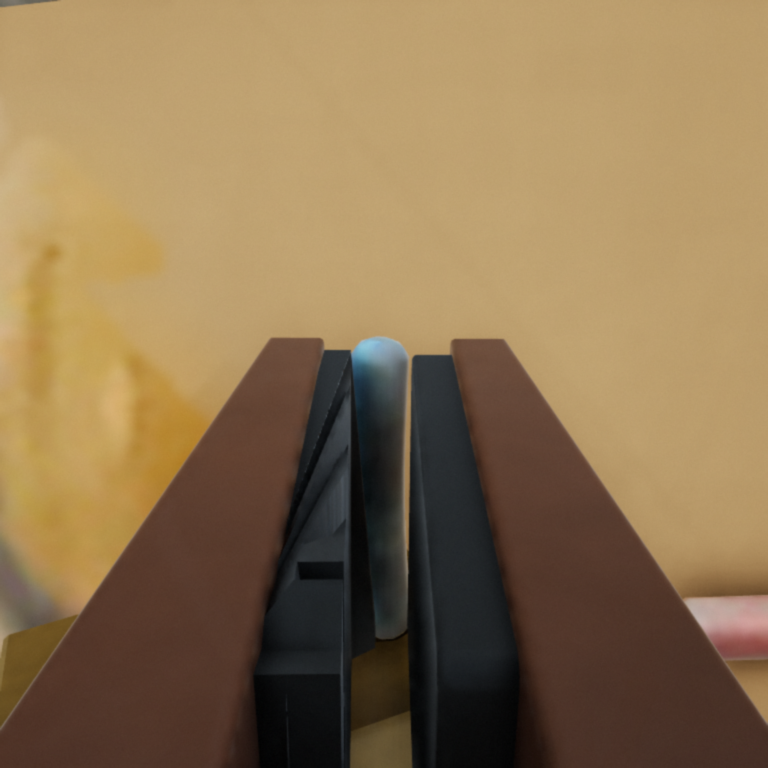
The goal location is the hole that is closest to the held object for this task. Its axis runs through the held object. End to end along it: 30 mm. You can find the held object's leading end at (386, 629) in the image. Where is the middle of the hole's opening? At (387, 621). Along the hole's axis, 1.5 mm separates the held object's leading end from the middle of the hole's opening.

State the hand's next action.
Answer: Tilt the held object's back end 6° left, pivoting on its leading end. Shift the held object 3 mm farther from the camera. Then guide it straight in.
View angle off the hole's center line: 49°
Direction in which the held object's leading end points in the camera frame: [0.02, 0.90, 0.44]
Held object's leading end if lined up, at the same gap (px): (385, 610)
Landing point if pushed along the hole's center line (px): (388, 641)
